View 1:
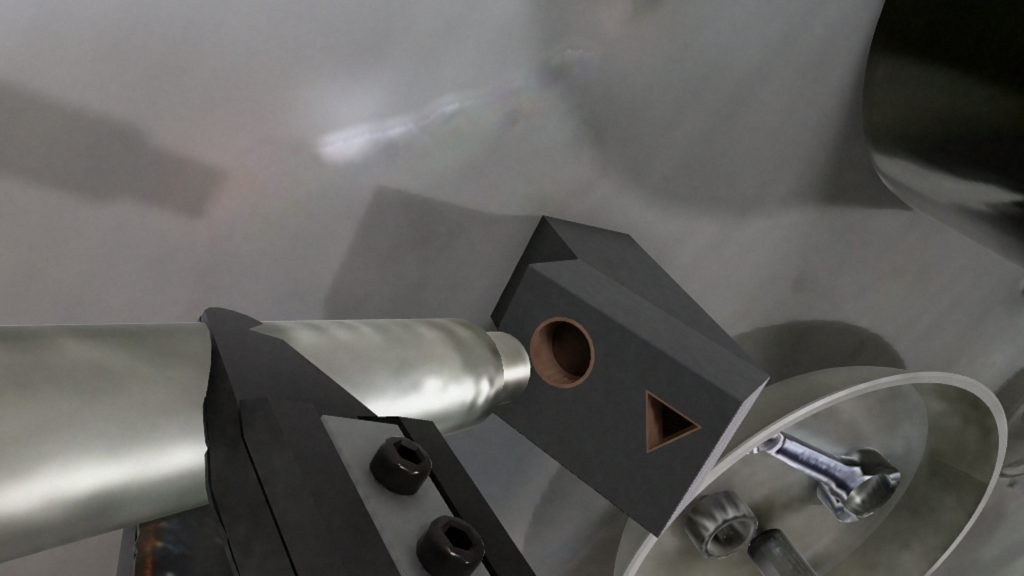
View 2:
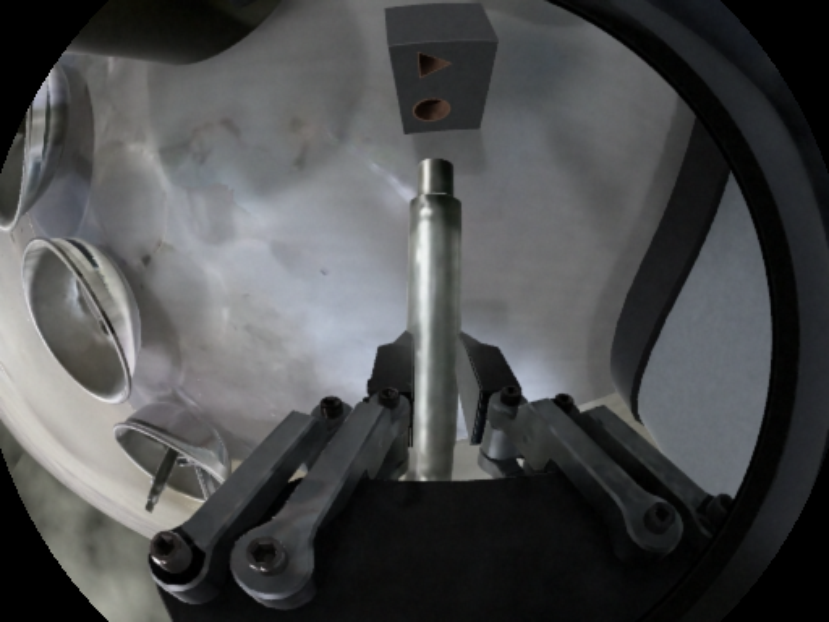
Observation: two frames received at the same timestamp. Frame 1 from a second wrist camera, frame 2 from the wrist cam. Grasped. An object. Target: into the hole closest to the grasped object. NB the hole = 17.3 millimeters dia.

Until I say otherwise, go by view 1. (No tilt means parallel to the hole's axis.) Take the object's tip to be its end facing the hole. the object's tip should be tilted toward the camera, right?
yes

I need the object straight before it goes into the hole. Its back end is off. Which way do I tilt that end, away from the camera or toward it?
Away from the camera.

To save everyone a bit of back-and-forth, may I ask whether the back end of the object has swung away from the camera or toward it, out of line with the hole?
Toward

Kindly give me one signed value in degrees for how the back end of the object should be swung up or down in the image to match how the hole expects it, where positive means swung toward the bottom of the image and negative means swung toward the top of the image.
+5°

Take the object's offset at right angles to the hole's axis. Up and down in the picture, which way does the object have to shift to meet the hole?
Down

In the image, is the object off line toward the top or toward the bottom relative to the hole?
Toward the top

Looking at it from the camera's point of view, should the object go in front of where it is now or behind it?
behind

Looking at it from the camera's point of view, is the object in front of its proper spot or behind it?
front

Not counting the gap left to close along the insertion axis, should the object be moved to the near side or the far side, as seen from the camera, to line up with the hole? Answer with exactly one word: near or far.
far
